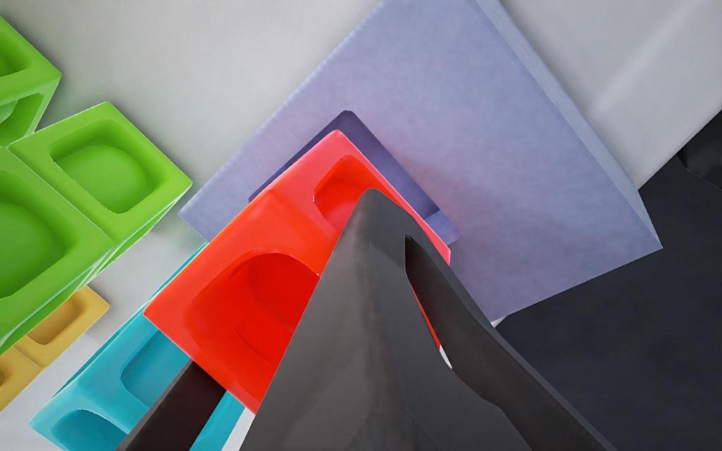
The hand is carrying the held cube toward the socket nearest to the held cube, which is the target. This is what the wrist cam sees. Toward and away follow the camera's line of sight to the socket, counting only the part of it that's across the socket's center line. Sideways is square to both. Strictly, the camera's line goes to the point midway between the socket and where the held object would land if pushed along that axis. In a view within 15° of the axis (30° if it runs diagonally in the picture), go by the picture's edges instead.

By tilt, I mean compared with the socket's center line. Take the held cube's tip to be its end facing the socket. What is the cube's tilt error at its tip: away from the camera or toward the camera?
The tip is off by 8.4° away from the camera.
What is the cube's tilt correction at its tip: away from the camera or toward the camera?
The tip needs 8.4° toward the camera.
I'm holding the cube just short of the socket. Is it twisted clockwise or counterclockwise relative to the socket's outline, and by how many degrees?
Counterclockwise, 1.9 degrees.
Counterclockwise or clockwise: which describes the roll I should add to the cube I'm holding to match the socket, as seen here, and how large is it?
Clockwise, 1.9°.
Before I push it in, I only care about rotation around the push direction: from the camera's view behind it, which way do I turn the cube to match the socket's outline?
Clockwise
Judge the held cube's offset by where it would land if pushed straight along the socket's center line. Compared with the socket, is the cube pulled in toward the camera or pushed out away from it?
Pushed out
